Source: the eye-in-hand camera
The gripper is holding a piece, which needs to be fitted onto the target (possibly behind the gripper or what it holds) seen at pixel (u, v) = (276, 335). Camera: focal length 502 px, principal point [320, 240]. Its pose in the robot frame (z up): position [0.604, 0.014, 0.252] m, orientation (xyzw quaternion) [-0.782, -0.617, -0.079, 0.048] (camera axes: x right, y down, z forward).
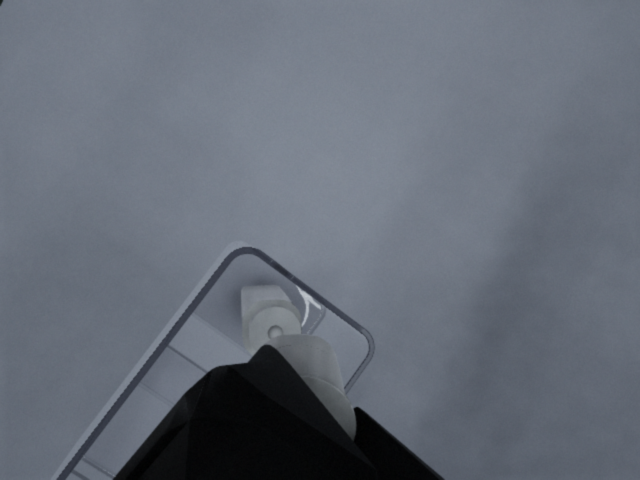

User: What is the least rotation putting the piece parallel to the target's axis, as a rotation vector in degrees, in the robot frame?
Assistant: [-10, -11, 0]
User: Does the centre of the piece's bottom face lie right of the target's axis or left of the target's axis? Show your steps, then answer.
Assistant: Leading end at [296, 371], target at [276, 335]
Gap along the axis ≈ 41.3 mm
Pushed straight on, it lands at [280, 339]
Its miss has a component of 4.5 px right
Scale that way ≈ 2.8 px/mm
Offset = 4.5 / 2.8 = 1.6 mm
Answer: right
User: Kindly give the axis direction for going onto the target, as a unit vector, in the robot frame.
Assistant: [0.00, 0.00, -1.00]
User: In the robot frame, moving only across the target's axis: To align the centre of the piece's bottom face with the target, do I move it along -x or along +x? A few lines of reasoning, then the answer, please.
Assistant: Move right ≈ -1.6 mm, along [0.23, 0.97, 0.00]
Move down in the image ≈ -1.6 mm, along [0.97, -0.23, 0.00]
x: -1.6 × 0.23 + -1.6 × 0.97 = -1.9 mm
Answer: -x
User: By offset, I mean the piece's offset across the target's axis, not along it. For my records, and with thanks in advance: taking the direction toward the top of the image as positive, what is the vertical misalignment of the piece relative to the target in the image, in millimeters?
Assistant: -1.6 mm
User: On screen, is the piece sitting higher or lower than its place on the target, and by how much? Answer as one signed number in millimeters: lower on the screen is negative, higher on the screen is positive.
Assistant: -1.6 mm
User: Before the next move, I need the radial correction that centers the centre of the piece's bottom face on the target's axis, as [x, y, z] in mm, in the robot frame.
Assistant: [-1.9, -1.2, 0.0]
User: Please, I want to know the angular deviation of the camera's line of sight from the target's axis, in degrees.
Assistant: 13
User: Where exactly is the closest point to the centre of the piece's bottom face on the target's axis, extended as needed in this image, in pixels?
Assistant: [290, 366]
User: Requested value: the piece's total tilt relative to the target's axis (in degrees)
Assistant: 15
